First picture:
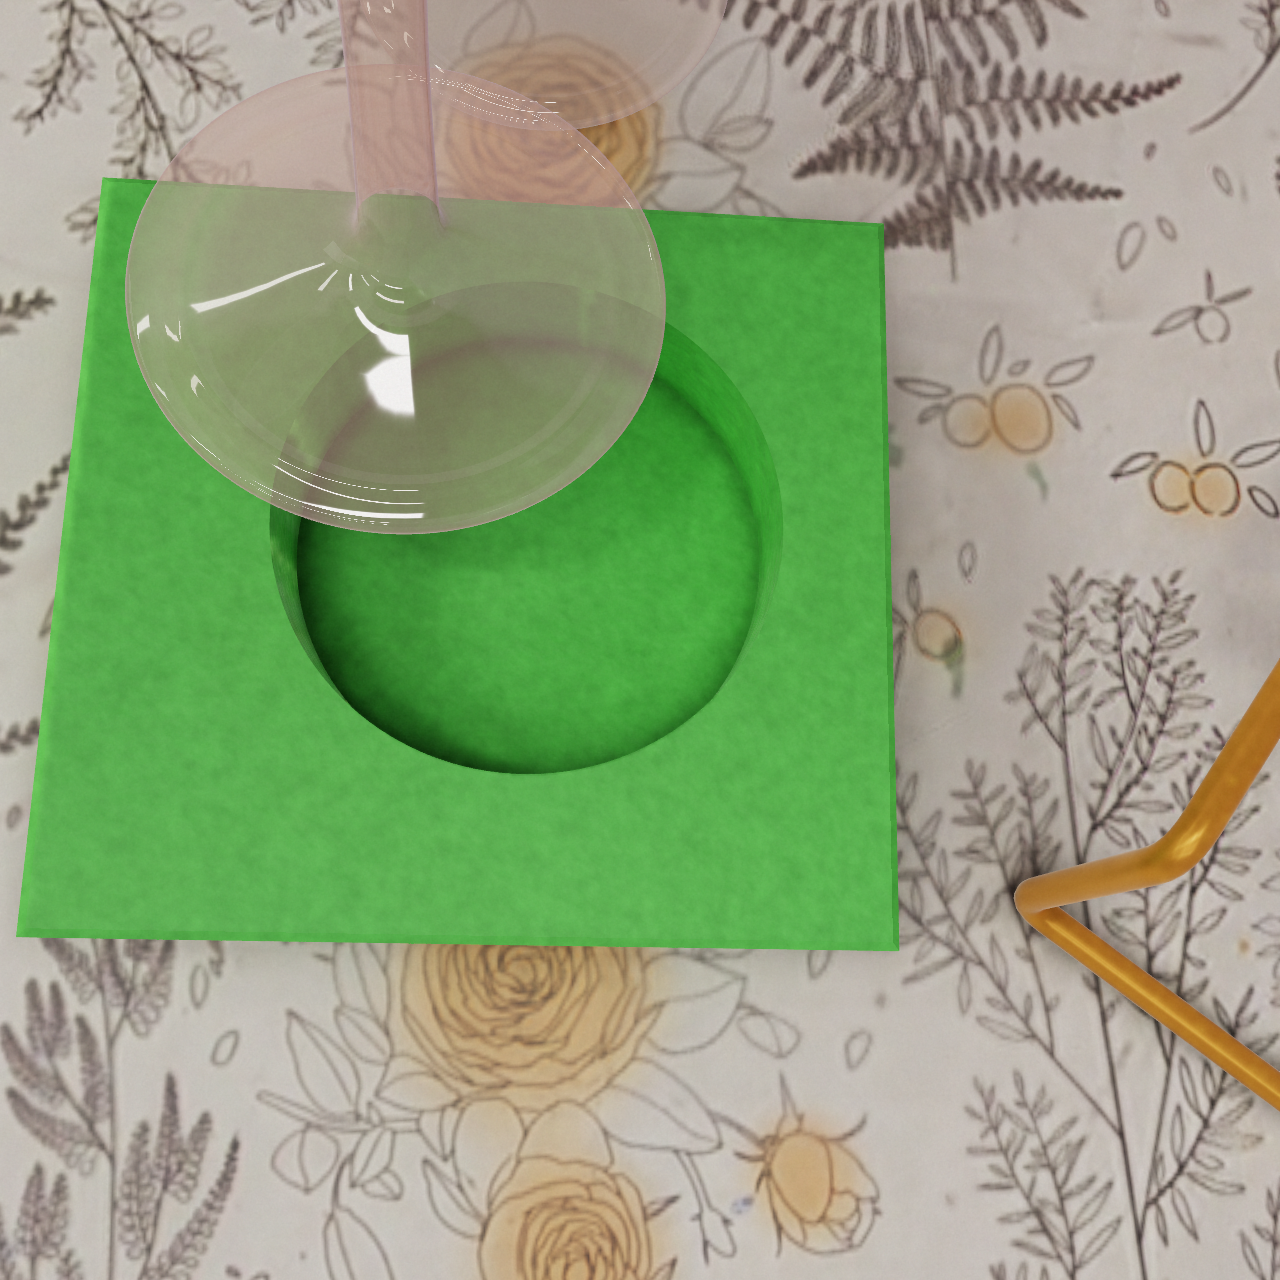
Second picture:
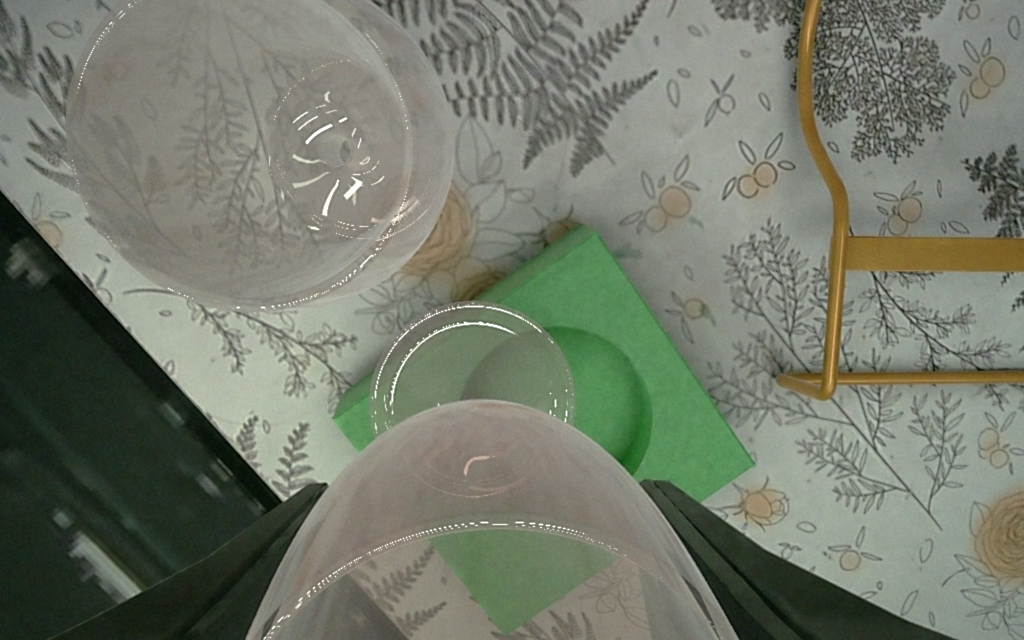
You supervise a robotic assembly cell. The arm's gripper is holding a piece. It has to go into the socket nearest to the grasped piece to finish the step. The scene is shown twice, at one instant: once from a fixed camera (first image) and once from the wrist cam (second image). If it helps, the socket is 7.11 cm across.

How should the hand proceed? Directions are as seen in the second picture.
Swing the piece's tail end 6.7° to the far side, pivoting on its leading end. Move the piece 26 mm right and 18 mm to the far side. Then guide it straight in.
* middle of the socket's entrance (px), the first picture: (530, 518)
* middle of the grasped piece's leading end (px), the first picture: (404, 293)
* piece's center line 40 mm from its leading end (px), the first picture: (388, 76)
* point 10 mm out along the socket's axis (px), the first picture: (530, 495)
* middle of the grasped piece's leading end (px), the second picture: (473, 403)
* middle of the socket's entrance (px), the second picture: (555, 423)
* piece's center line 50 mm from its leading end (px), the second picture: (474, 433)
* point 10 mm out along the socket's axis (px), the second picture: (558, 432)
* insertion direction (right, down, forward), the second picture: [-0.07, -0.18, 0.98]
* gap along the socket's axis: 12 mm
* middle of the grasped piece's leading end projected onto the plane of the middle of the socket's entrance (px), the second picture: (472, 393)
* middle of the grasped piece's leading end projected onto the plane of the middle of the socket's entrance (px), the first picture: (413, 333)
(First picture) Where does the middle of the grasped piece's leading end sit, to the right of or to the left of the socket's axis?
left
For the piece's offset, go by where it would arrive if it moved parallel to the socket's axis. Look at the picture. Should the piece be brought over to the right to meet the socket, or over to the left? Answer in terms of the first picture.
right
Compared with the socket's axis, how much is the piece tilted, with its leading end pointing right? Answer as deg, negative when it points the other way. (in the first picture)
-4.3
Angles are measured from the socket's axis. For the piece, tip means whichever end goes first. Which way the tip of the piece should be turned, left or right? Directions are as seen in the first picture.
It should be turned to the right.
